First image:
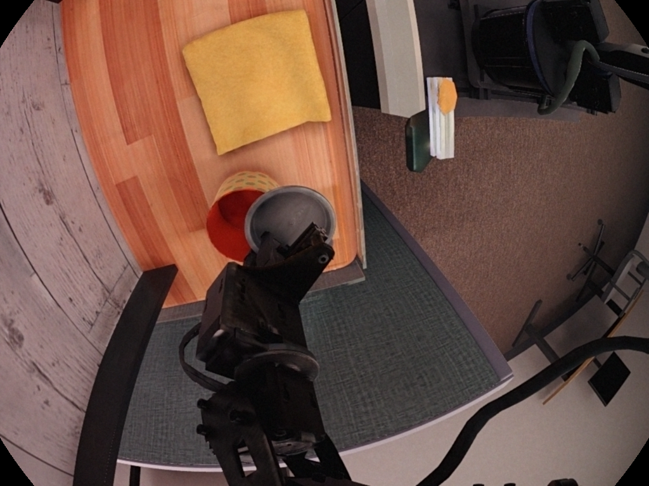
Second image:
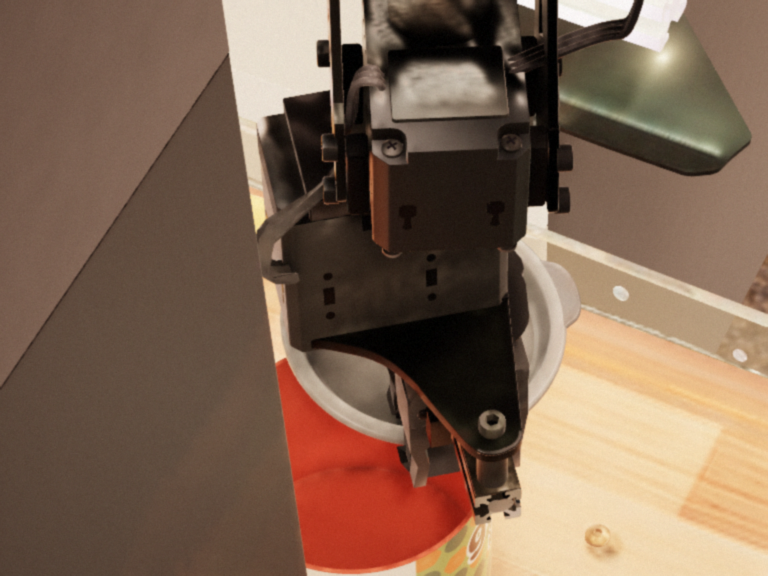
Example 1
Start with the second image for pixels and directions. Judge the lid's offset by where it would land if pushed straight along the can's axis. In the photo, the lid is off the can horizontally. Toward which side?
The right side
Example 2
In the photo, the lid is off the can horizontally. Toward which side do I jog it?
The left side
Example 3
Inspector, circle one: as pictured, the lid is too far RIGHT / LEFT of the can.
Right
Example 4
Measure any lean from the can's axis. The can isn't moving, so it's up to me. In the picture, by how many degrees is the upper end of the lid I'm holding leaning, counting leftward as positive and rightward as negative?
-4°
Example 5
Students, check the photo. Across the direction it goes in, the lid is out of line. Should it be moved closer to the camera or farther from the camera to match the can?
Closer
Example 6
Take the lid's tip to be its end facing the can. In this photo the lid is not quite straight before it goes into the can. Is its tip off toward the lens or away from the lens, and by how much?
Away from the lens, 3°
